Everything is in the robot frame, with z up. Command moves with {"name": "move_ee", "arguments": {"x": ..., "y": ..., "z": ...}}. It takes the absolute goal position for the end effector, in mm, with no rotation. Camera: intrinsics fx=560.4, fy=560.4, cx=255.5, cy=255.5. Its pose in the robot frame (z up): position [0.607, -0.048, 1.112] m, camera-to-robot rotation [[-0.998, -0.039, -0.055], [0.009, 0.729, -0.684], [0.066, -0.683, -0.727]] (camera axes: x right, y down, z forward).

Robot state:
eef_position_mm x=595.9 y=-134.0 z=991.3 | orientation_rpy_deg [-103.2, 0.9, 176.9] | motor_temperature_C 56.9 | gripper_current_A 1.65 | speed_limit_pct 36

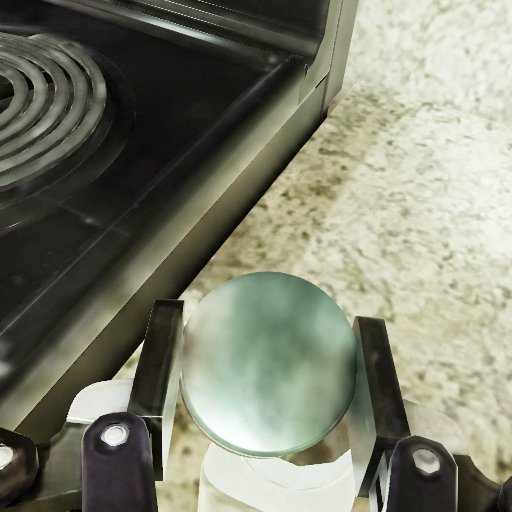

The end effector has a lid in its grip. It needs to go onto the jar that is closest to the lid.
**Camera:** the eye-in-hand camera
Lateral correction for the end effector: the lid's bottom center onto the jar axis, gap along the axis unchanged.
{"name": "move_ee", "arguments": {"x": 583.3, "y": -133.1, "z": 991.3}}
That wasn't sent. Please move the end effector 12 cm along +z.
{"name": "move_ee", "arguments": {"x": 595.9, "y": -134.0, "z": 1111.3}}
